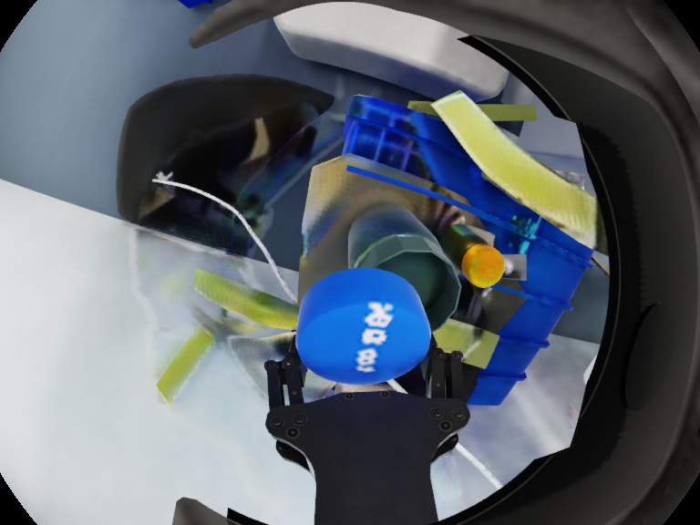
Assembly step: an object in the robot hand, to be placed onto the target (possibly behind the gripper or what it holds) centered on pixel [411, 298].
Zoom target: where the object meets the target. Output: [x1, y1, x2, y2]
[170, 120, 490, 440]
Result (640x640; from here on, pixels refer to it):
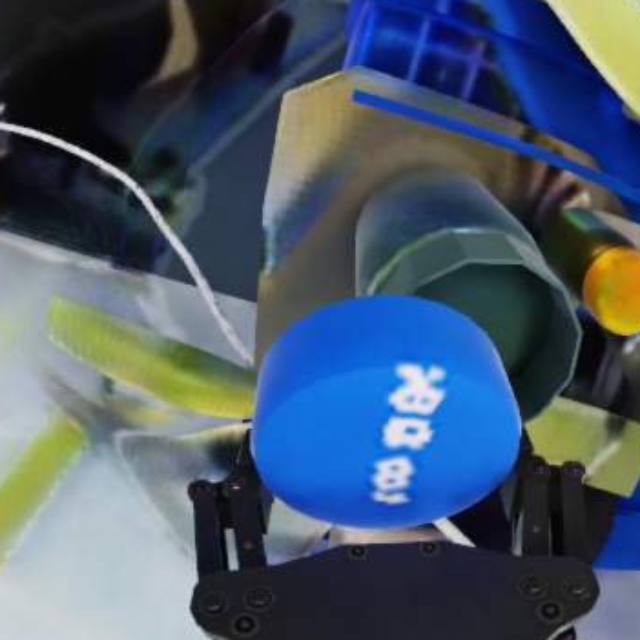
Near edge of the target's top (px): (463, 259)
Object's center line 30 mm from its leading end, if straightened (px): (386, 457)
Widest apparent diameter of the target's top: 206 px
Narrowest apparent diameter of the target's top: 174 px
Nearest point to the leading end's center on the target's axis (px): (488, 371)
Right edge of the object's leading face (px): (501, 366)
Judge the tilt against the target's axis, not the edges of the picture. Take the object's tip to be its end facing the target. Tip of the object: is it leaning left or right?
Right.
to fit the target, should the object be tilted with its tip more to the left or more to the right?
left
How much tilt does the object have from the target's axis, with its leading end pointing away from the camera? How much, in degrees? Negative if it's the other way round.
-11.0
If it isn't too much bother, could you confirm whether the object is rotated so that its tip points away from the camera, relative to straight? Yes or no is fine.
No
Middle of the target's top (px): (482, 356)
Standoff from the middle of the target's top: 9.1 mm
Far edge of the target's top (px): (497, 436)
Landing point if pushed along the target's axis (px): (379, 377)
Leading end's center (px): (381, 393)
